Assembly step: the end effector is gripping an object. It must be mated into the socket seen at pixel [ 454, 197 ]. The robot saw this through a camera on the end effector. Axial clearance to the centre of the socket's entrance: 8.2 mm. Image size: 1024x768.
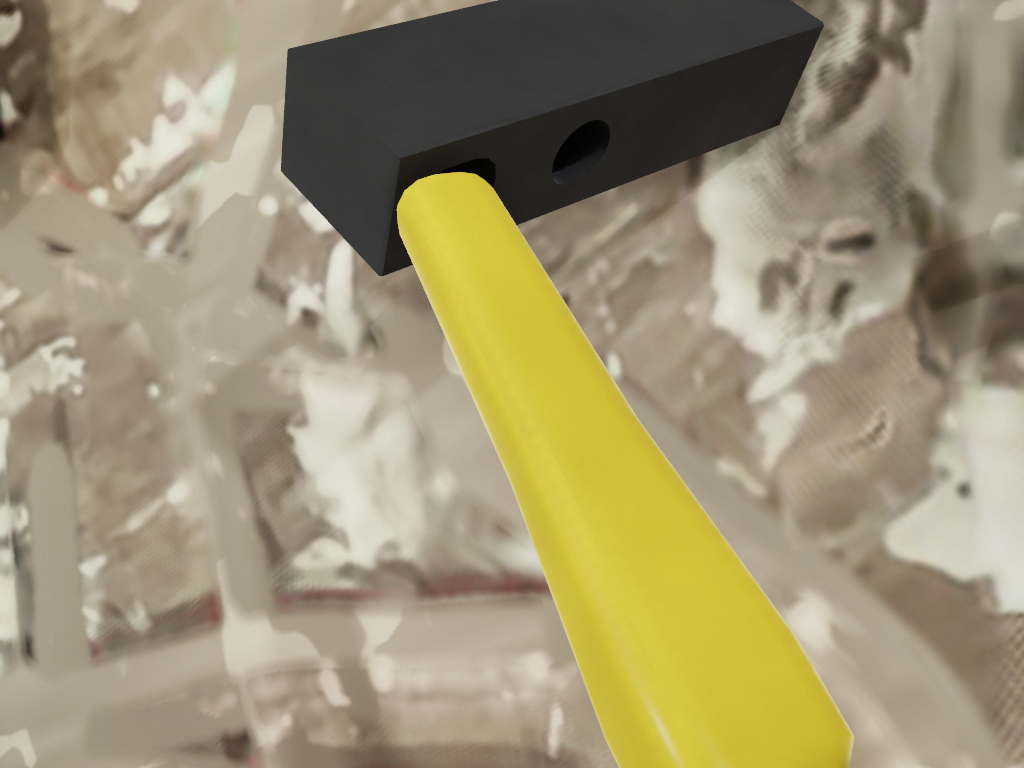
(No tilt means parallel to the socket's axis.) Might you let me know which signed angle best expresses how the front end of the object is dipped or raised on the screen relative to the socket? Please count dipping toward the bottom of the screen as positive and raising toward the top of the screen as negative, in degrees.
-13°

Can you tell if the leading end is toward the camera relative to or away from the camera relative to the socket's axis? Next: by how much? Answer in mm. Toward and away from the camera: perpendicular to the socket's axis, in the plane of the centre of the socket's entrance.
14 mm toward

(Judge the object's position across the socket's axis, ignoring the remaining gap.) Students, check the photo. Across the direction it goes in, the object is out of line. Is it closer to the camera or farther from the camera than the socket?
Closer

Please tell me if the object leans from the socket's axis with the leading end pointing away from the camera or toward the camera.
Away

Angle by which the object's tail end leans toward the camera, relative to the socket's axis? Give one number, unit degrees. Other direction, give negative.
+12
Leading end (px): (441, 202)
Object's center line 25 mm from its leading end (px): (503, 320)
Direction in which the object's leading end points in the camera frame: [-0.37, -0.74, 0.57]
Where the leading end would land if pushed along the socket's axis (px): (409, 170)
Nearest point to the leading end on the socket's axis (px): (486, 227)
